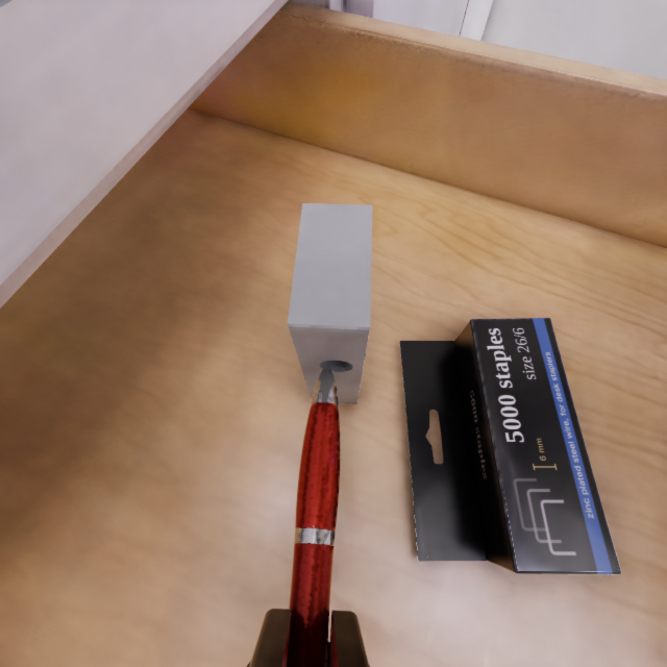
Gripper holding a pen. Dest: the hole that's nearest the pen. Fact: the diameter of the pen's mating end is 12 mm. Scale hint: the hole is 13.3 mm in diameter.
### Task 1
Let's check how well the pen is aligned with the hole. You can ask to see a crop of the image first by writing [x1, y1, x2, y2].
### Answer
[230, 300, 410, 480]
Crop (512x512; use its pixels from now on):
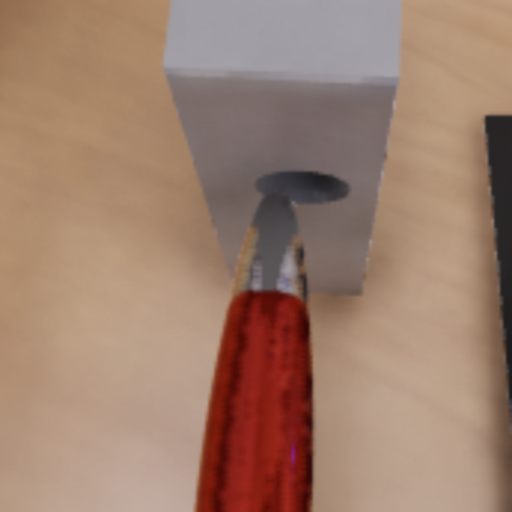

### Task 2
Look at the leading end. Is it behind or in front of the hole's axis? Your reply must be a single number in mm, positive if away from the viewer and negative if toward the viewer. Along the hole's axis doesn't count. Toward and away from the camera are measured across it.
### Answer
-3.4

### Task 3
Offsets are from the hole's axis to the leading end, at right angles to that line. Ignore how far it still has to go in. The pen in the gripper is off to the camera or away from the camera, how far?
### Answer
To the camera, 3.4 mm.

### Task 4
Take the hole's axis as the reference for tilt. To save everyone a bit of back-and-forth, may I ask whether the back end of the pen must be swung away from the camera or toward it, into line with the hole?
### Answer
Away

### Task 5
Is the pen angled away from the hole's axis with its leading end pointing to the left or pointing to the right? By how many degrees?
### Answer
0 deg
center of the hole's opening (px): (302, 187)
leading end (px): (276, 197)
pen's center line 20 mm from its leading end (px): (266, 344)
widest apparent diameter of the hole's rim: 97 px
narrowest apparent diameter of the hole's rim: 32 px
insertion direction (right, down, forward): [0.06, -0.91, 0.41]
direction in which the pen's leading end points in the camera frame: [0.06, -0.83, 0.55]
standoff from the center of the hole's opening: 2.7 mm
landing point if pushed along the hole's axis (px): (278, 178)
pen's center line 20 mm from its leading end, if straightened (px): (266, 351)
